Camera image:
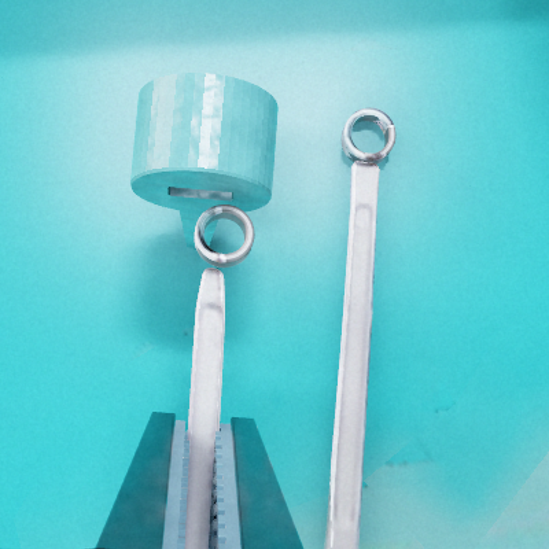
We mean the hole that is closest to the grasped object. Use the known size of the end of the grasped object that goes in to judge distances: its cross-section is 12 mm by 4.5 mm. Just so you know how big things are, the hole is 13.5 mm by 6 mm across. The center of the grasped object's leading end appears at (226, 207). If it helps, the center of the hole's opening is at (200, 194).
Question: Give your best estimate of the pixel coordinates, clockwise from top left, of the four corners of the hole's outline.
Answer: (167, 186), (234, 192), (233, 201), (168, 195)

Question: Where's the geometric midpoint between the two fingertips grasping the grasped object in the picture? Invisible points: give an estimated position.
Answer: (199, 476)

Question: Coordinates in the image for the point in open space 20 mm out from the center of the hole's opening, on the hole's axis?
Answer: (192, 290)

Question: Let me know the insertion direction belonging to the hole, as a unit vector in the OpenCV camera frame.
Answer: [0.08, -0.99, 0.12]

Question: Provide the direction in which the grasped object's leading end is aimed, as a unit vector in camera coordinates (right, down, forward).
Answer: [0.06, -0.98, 0.19]

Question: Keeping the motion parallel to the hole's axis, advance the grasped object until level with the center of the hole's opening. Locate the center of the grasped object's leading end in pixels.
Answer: (227, 196)

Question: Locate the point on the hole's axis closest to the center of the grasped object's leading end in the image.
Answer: (200, 205)

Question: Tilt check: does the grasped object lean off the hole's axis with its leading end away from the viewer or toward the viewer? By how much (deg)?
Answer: 5 degrees away

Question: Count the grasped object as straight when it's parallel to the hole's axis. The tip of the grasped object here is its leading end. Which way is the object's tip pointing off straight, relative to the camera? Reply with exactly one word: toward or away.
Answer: away
